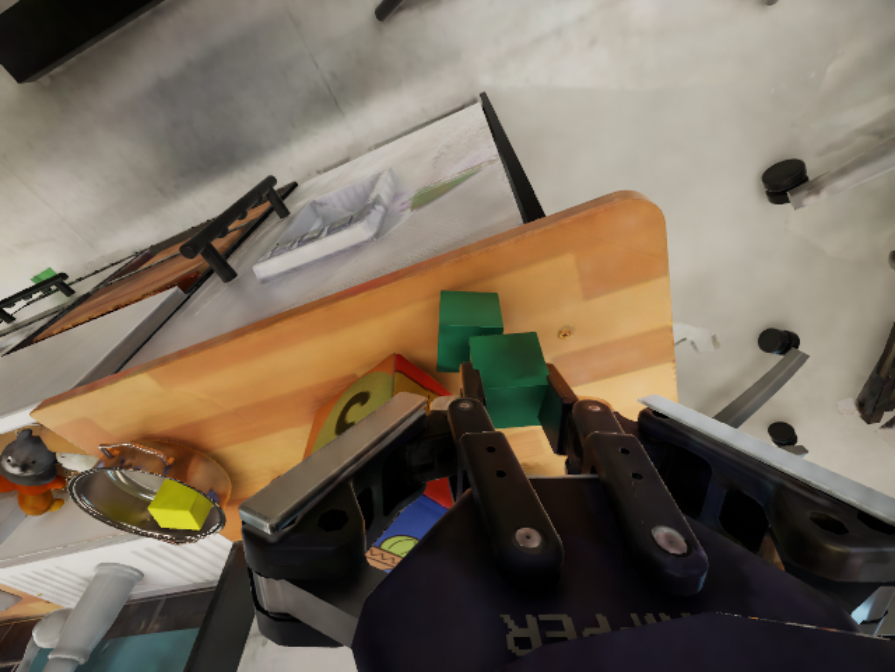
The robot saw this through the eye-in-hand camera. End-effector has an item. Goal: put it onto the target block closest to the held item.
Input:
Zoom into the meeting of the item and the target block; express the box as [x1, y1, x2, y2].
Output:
[400, 260, 610, 470]
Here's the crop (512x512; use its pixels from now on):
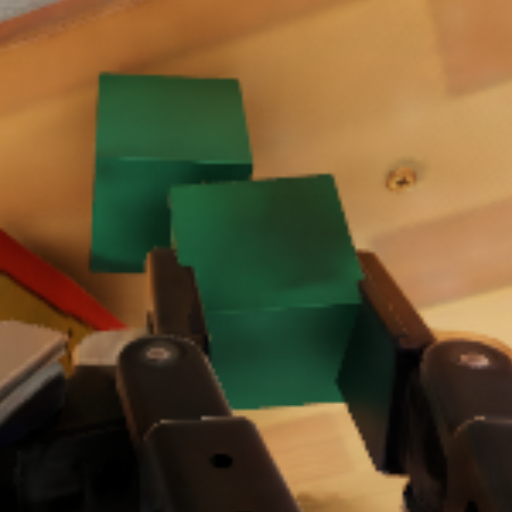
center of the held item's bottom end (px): [248, 233]
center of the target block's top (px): [168, 221]
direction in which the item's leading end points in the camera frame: [-0.04, -0.71, 0.71]
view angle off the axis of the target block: 41.0°
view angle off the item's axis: 48.9°
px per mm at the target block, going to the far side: 4.0
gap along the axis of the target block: 3 mm
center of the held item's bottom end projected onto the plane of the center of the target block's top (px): [247, 222]
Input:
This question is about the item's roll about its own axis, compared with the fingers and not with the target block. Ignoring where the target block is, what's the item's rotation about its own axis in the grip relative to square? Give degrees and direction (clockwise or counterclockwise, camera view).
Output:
5.5° counterclockwise
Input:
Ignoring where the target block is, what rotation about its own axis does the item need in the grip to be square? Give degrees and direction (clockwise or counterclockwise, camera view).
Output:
5.5° clockwise
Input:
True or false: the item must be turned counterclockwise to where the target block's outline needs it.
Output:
False
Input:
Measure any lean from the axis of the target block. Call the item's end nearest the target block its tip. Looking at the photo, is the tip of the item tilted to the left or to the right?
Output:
To the left.
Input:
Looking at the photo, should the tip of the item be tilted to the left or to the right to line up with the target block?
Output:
To the right.
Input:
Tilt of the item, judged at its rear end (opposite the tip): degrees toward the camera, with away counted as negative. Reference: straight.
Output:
-6.7°
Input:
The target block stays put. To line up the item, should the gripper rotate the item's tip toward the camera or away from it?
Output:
Rotate the tip 6.7° away from the camera.
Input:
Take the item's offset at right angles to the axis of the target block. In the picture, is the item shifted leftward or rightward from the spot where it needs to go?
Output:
It's shifted rightward.
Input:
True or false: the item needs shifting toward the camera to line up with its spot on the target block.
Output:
True
